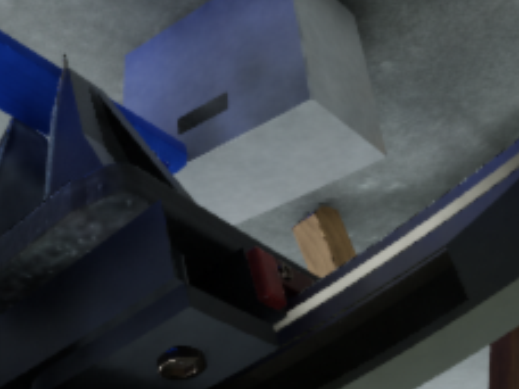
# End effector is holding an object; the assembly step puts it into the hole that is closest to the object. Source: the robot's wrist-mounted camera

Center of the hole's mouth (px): [202, 113]
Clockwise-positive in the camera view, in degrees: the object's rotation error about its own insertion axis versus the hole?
-12.1°
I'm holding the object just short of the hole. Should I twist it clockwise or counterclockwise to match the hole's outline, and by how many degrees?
Clockwise, 12.1 degrees.
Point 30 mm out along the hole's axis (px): [121, 61]
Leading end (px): [171, 170]
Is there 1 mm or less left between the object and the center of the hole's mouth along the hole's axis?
No
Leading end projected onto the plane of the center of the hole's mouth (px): [178, 174]
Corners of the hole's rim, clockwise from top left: [177, 118], [227, 91], [228, 108], [178, 135]
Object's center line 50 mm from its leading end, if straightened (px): [18, 84]
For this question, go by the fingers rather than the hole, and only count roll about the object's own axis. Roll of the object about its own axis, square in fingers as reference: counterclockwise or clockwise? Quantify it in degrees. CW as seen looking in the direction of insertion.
Clockwise, 1.8°
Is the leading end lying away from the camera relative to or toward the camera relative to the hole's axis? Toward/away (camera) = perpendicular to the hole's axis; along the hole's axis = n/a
Toward
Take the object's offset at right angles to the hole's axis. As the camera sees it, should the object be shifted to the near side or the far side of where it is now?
the far side
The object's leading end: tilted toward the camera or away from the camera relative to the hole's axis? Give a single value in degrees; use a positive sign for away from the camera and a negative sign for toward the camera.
0.3
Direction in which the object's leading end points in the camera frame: [0.69, 0.48, 0.54]
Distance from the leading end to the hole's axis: 17.5 mm
